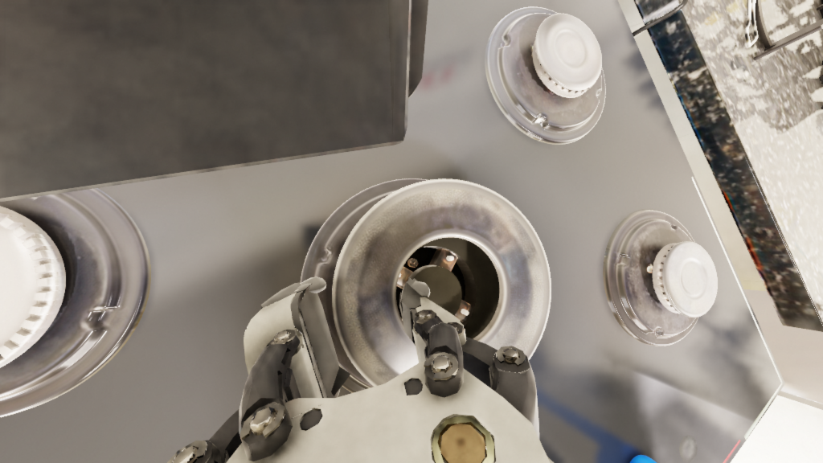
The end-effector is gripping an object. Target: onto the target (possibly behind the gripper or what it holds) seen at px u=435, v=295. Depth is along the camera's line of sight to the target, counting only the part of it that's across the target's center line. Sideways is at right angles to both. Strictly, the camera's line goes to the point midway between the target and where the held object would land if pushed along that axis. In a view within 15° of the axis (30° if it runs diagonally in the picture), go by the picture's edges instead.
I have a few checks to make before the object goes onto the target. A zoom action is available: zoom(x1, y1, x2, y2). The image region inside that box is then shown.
zoom(240, 83, 620, 463)
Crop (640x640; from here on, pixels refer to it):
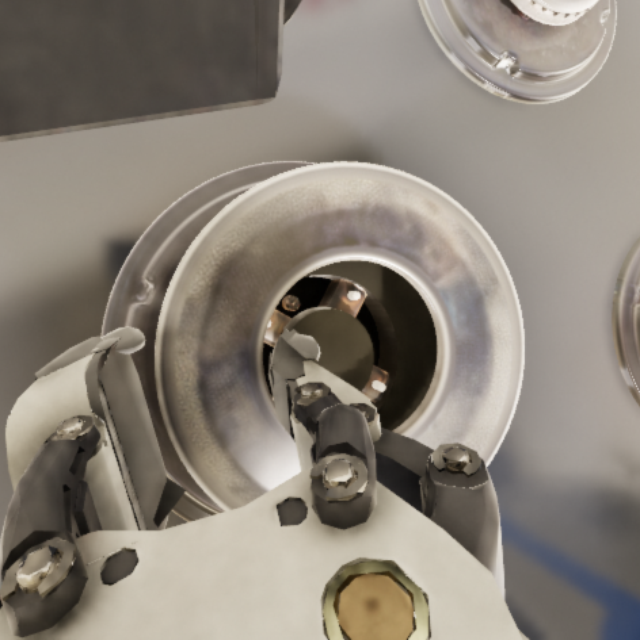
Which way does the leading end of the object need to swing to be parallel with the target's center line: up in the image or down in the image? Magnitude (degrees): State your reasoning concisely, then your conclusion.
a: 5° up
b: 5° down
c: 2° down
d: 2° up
Leading end at (352,351)
10 mm back along its center line: (362,357)
If it were straight, that would be at (364,355)
The difference has a component of 2.5 px down in the image
At about 3.0 px/mm, that's 2.5 / 3.0 = 0.8 mm
Its back end leans asin(0.8 / 10) = 5° that way, so its leading end points up in the image
Answer: b
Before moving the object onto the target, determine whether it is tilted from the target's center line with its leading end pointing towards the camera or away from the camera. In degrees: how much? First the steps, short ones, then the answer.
If it were straight, the object would be seen about 24° from end-on
It's seen about 22° from end-on
Its back end leans 24 - 22 = 2° towards the camera, so its leading end points away from the camera
Answer: away, 2°
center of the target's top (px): (329,357)
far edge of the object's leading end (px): (509,416)
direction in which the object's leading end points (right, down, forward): [-0.18, 0.03, 0.98]
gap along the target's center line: 22.8 mm
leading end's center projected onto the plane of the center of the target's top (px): (330,343)
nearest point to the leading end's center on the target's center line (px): (351,367)
